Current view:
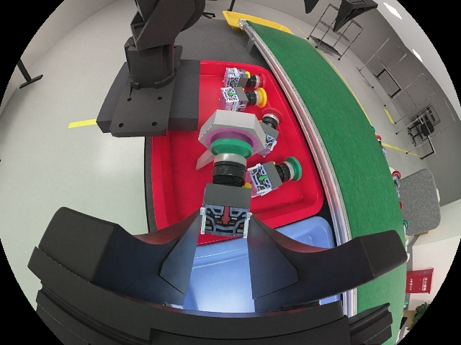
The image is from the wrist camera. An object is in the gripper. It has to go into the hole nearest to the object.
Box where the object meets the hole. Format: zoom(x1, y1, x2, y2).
zoom(150, 130, 300, 280)
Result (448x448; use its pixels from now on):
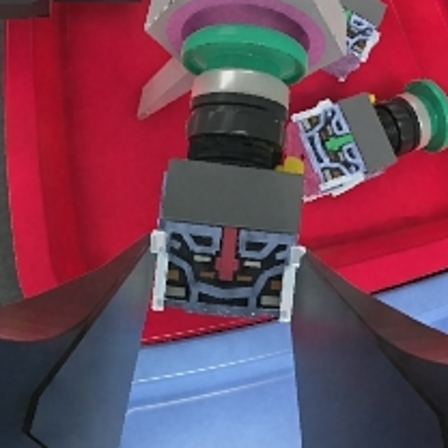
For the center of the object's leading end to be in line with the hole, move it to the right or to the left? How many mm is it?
0.4 mm left
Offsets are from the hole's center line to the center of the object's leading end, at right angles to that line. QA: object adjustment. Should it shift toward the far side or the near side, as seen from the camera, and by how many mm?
Far side, 3.3 mm
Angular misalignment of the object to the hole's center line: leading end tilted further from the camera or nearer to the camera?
Nearer
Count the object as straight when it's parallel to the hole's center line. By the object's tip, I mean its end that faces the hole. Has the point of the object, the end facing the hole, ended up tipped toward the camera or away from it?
Toward the camera
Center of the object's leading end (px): (246, 45)
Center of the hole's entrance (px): (245, 42)
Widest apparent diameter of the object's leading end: 113 px
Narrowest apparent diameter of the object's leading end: 46 px
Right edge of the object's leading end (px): (302, 51)
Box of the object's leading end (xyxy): [189, 18, 302, 66]
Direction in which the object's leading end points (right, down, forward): [0.10, -0.96, 0.25]
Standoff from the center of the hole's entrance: 3.1 mm
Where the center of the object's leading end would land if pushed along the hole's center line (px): (247, 36)
